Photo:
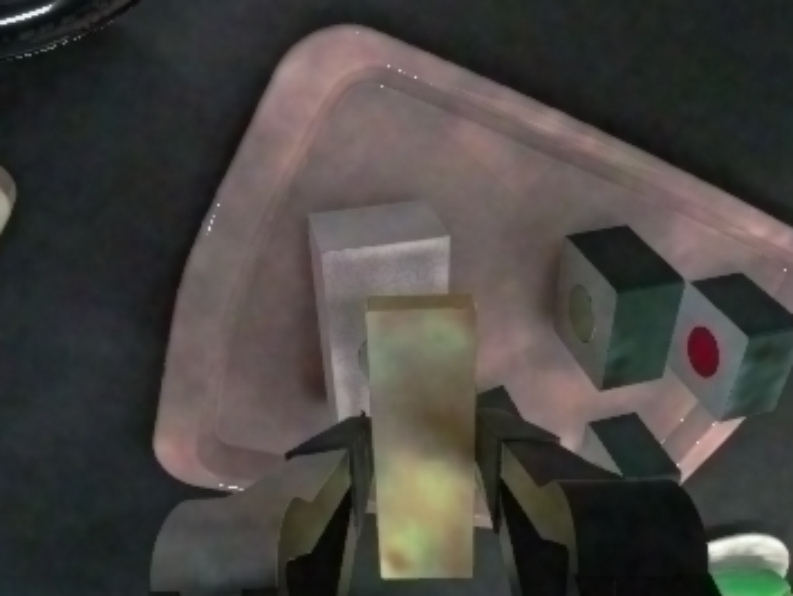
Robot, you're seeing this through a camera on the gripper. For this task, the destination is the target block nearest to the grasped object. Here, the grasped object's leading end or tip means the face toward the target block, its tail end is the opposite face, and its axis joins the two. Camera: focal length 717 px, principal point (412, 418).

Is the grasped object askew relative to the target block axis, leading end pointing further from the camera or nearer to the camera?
Further

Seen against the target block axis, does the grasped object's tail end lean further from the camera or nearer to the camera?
Nearer

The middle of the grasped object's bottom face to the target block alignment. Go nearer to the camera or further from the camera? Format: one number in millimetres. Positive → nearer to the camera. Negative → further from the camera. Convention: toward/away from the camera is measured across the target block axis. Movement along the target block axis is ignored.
-0.3

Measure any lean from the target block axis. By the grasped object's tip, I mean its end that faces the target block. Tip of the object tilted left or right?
Right

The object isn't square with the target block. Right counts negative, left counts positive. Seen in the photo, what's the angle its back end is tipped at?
10°

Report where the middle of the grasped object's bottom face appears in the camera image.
(423, 437)

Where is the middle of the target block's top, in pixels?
(390, 356)

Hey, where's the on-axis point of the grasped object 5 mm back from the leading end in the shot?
(423, 448)

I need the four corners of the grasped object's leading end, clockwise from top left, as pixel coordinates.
(366, 295), (474, 293), (470, 554), (382, 556)

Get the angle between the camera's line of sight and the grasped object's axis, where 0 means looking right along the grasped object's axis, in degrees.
30

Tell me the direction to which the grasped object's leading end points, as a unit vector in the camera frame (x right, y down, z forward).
[0.01, -0.48, 0.88]

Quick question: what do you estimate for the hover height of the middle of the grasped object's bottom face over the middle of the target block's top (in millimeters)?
35.9

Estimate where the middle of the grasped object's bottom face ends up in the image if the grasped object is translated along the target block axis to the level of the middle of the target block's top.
(390, 356)

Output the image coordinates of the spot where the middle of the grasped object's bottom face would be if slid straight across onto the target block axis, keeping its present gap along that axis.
(424, 438)

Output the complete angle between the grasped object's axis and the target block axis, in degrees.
20

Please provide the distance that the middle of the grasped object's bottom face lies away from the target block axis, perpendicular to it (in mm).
0.3
